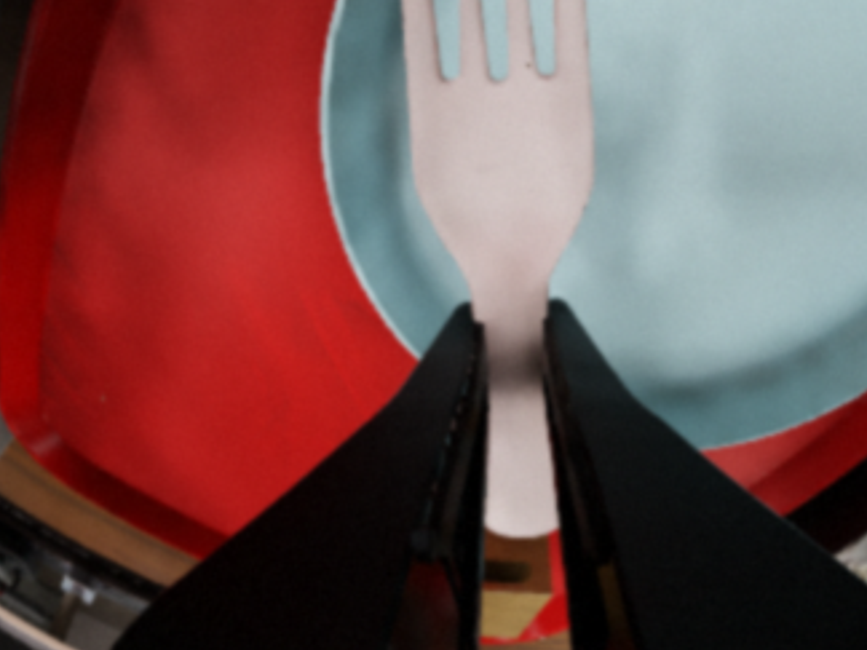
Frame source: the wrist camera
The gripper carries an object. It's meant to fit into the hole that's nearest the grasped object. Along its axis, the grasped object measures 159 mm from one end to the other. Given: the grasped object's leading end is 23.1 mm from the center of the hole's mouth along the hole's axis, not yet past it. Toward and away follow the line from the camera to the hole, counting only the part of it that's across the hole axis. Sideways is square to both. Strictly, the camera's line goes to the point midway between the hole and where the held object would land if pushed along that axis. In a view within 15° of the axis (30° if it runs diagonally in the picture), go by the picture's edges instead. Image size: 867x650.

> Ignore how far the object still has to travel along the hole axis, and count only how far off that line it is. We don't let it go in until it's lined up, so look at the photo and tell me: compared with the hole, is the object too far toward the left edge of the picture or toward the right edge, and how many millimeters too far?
Toward the right edge, 3.3 mm

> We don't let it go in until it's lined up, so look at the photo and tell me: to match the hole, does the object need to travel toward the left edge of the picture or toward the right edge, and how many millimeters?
Toward the left edge, 3.3 mm

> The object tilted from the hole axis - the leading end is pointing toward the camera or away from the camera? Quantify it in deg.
away, 11°

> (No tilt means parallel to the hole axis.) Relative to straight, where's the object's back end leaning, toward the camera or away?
It's leaning toward the camera.

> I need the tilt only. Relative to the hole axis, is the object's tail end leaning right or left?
left

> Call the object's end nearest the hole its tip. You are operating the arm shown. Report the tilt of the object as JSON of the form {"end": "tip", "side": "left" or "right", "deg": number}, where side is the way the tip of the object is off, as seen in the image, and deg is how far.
{"end": "tip", "side": "right", "deg": 11}

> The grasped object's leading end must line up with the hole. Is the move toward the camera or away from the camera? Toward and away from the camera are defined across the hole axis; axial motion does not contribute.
toward

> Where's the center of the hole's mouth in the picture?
[492, 571]

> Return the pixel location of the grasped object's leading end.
[525, 533]

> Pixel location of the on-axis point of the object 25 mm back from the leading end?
[522, 498]

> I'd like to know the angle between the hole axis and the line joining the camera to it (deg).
26°

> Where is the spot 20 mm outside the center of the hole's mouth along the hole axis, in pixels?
[505, 546]

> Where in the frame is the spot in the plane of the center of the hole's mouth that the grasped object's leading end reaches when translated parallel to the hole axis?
[508, 563]

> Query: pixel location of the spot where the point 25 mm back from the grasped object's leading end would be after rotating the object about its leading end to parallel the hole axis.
[546, 491]

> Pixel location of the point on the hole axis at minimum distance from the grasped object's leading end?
[507, 541]
